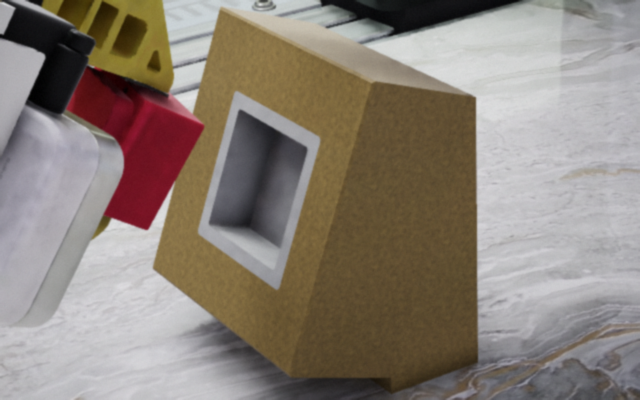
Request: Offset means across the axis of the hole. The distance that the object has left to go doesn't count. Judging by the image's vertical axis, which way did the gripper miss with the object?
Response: Up

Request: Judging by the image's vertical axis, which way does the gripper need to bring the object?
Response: Down

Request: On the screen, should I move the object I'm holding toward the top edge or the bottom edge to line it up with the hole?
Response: bottom

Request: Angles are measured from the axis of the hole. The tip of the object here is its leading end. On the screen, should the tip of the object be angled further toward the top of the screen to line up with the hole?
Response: Yes

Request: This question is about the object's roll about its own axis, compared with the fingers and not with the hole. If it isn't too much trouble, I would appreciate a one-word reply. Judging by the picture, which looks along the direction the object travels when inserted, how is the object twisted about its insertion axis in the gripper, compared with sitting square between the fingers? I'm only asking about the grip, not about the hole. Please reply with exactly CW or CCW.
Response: CW

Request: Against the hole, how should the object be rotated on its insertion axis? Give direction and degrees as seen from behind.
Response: Anticlockwise 6°

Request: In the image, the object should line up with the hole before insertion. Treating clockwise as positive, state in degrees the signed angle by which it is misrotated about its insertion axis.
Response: +6°
